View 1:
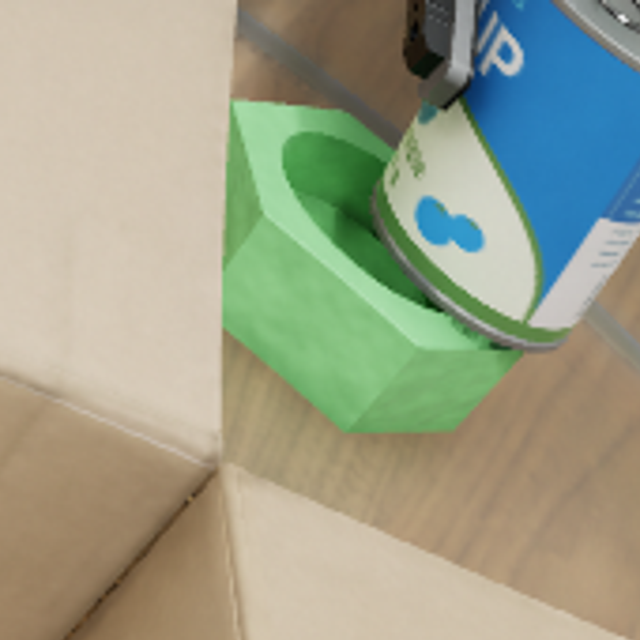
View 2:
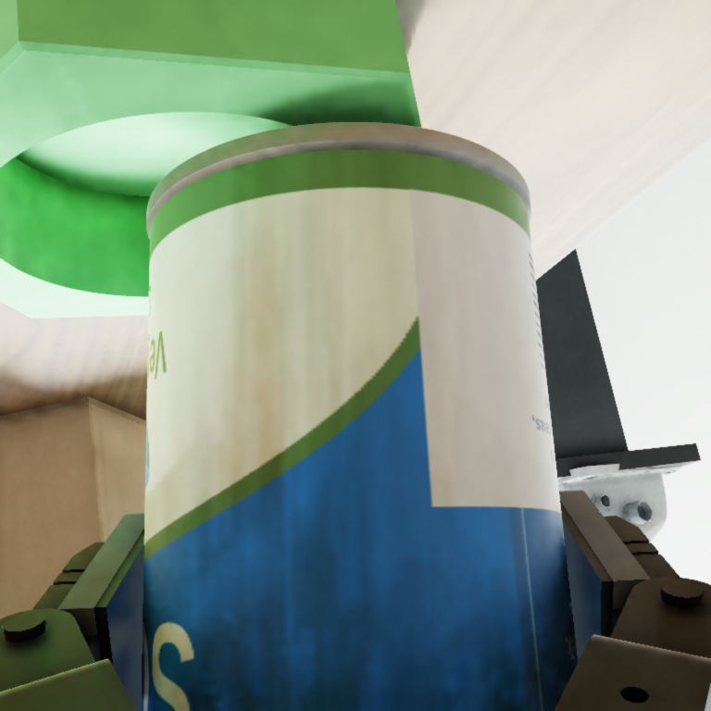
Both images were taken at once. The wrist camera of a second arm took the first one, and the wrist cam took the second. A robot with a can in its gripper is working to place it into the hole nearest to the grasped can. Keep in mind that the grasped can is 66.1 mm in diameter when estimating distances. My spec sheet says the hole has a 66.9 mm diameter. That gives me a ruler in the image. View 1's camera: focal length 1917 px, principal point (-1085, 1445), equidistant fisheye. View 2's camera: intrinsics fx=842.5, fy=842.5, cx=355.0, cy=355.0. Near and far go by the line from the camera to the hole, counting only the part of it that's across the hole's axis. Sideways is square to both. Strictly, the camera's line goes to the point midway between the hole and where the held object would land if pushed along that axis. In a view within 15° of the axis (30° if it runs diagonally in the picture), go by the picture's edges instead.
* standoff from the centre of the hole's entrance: 5 mm
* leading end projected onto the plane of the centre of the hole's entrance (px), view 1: (463, 271)
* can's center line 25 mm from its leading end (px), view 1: (509, 202)
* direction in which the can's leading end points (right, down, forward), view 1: [0.15, 0.20, 0.97]
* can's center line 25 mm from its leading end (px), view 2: (345, 357)
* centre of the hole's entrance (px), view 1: (383, 220)
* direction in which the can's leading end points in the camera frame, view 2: [-0.05, -0.96, 0.27]
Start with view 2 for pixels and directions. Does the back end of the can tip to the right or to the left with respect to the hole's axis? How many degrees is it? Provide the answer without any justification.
6° left
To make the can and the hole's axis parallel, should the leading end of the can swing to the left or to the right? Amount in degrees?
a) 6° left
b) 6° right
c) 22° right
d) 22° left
a
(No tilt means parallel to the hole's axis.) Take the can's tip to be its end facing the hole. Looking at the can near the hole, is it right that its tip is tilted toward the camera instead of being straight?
Yes
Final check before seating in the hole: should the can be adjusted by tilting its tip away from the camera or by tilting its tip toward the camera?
It should be adjusted by tilting its tip 2° away from the camera.
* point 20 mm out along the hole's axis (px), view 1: (418, 174)
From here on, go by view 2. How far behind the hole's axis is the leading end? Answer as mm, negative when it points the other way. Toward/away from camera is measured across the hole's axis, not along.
-2
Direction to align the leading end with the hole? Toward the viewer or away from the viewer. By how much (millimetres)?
2 mm away
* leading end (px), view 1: (471, 261)
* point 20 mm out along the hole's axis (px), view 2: (193, 328)
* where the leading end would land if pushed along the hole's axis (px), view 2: (335, 198)
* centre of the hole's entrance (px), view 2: (182, 222)
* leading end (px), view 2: (339, 221)
